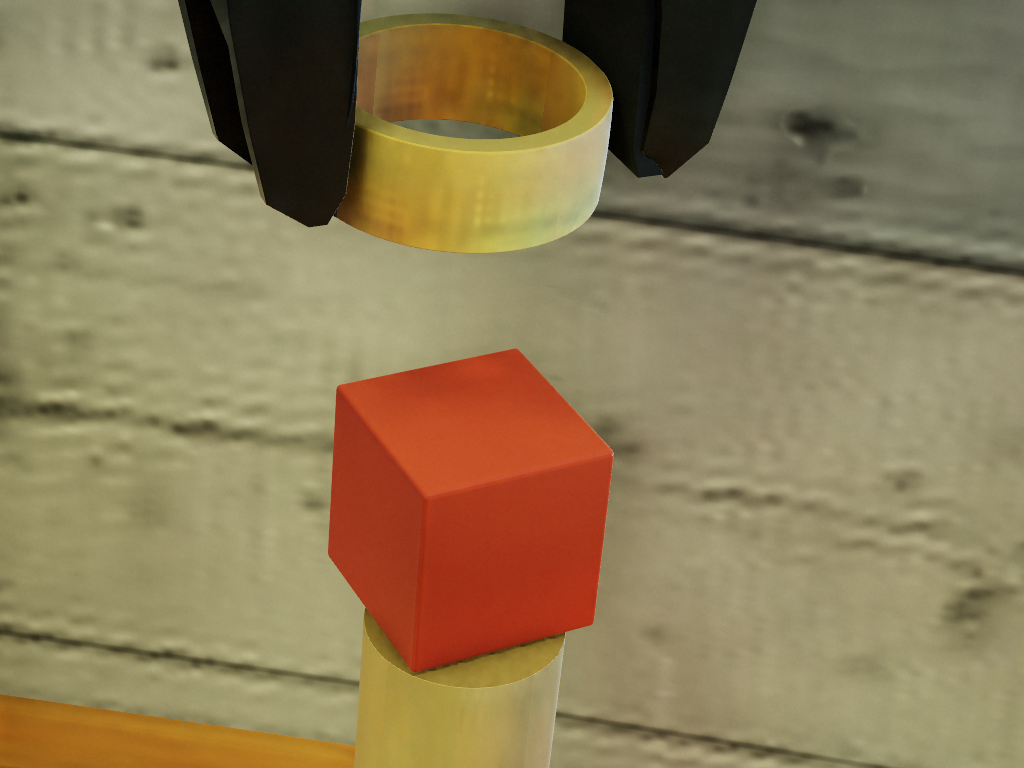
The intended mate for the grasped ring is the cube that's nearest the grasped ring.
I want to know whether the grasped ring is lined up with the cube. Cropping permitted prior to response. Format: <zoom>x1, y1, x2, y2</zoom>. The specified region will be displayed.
<zoom>50, 20, 640, 610</zoom>
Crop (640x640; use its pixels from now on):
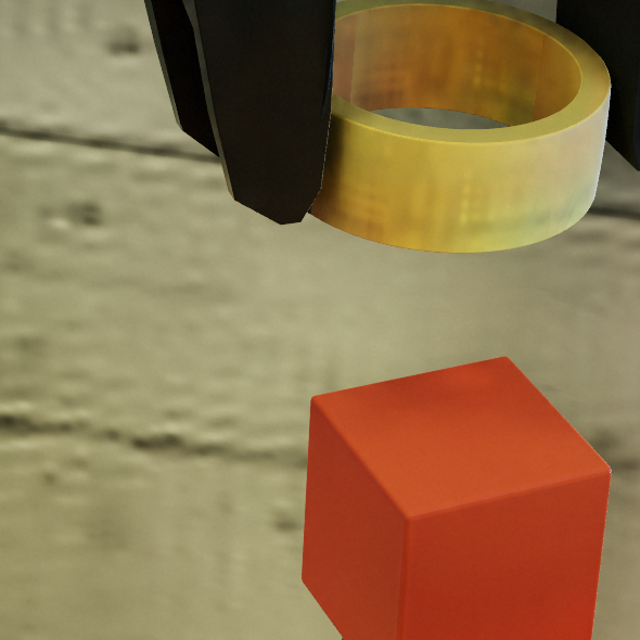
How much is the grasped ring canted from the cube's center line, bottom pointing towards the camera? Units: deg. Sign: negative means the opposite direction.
-1
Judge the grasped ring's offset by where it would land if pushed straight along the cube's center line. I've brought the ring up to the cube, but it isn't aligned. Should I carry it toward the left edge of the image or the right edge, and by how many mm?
The right edge, 6.0 mm
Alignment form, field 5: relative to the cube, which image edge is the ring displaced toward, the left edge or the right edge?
Left edge
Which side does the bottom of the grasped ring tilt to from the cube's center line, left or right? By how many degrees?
Left, 1°
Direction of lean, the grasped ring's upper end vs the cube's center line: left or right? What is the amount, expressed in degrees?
Right, 1°
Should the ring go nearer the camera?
Yes
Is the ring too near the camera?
No
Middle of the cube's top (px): (459, 430)
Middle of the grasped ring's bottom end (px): (434, 170)
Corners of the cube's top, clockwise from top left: (307, 392), (508, 351), (616, 468), (406, 517)
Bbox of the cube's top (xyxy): [307, 351, 616, 517]
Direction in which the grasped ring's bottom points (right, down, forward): [-0.11, 0.83, 0.55]
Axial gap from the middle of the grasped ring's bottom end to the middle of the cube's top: 31.3 mm
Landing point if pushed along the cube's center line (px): (417, 381)
